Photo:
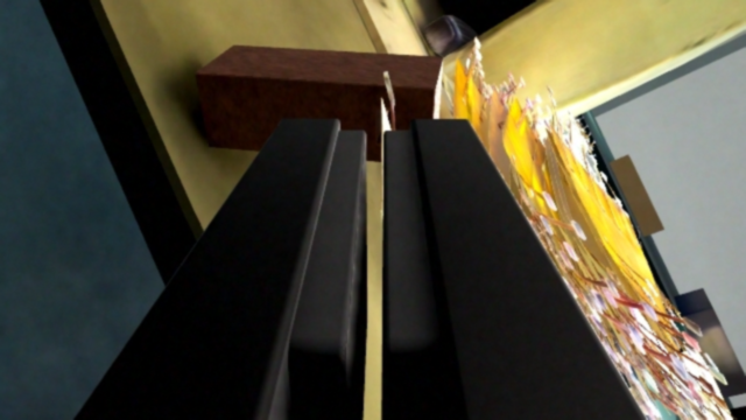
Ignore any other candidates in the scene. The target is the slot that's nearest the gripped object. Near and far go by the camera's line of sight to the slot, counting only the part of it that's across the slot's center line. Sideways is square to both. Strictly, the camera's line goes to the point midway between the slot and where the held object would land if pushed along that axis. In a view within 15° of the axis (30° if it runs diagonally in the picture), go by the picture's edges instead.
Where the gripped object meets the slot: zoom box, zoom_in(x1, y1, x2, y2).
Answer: zoom_in(270, 0, 490, 220)
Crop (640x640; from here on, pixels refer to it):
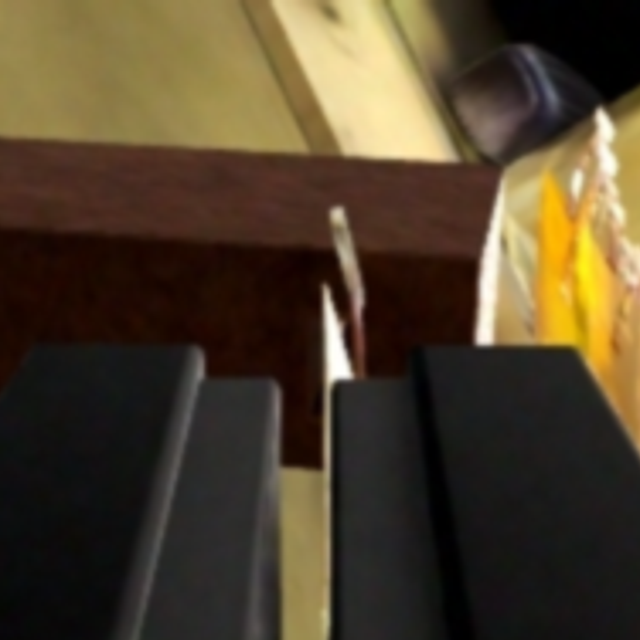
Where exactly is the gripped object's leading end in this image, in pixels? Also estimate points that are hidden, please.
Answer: (346, 244)
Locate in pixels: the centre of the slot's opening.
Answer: (330, 369)
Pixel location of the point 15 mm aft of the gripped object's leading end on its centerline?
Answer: (350, 308)
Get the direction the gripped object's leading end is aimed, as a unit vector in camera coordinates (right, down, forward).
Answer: [0.00, -0.55, 0.84]
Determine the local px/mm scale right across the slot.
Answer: 10.5
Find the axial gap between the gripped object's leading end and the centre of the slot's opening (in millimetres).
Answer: 1.1
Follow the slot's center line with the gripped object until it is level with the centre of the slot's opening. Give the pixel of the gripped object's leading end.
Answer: (348, 240)
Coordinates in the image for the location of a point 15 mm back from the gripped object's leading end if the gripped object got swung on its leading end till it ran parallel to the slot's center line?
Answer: (317, 308)
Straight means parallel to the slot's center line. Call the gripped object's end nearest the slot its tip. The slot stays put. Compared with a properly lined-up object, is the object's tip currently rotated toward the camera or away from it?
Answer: The tip is rotated 4° away from the camera.
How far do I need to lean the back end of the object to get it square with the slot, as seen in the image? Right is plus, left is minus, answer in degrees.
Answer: -9°
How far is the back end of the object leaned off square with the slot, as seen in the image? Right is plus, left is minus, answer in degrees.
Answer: 9°
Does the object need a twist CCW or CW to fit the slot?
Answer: It needs a 15° twist CW.
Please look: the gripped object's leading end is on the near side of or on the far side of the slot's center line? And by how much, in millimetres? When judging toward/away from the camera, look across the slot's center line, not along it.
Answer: 12.5 mm to the near side
